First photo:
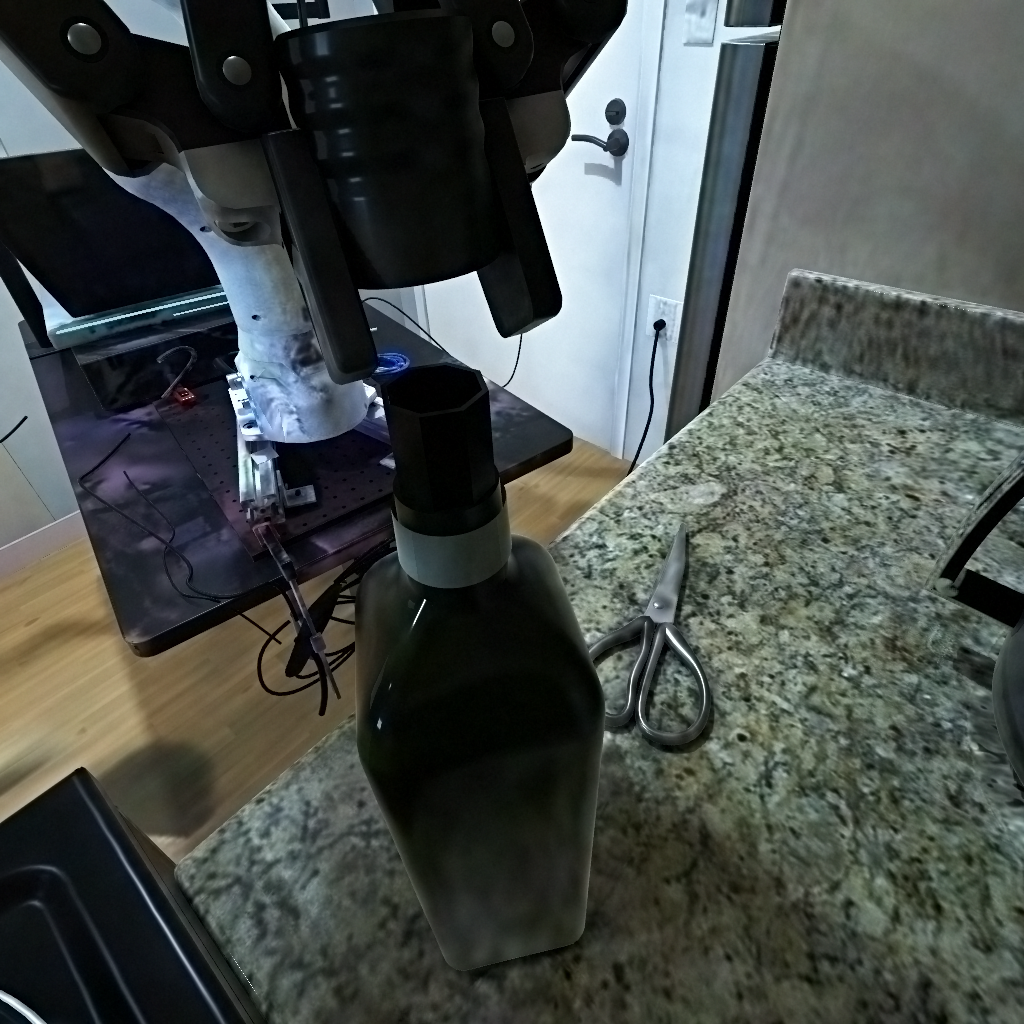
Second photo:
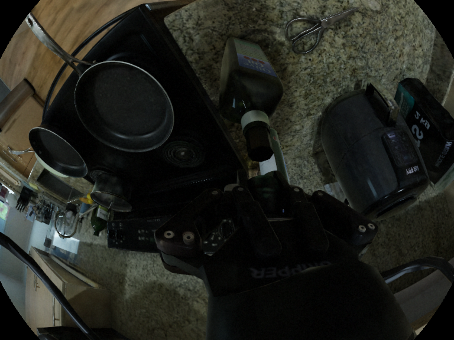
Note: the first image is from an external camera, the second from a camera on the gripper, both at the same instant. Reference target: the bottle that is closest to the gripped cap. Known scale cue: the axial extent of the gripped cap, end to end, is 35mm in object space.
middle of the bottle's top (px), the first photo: [433, 387]
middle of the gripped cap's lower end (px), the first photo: [418, 264]
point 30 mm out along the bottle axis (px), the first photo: [414, 252]
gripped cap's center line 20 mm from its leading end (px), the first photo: [393, 140]
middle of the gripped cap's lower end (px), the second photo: [261, 185]
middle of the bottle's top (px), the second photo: [260, 154]
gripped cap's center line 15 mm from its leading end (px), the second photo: [262, 199]
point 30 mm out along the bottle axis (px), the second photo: [265, 181]
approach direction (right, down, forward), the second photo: [-0.01, -0.83, 0.56]
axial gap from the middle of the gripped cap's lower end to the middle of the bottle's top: 30.2 mm
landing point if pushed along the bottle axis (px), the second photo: [257, 159]
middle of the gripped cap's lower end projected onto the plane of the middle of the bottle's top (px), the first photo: [437, 405]
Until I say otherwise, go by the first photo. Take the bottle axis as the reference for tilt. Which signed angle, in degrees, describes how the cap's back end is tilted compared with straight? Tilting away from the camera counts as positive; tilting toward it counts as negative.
+5°
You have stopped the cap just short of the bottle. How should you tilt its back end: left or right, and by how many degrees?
Right, 4°
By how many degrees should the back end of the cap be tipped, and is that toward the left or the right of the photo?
4°, toward the right.
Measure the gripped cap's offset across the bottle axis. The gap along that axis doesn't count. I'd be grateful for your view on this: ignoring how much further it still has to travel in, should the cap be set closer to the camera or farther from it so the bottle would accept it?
farther
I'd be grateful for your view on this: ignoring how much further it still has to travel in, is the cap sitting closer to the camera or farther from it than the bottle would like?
closer
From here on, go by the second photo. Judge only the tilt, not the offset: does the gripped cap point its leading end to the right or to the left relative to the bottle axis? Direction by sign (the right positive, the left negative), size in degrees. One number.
0
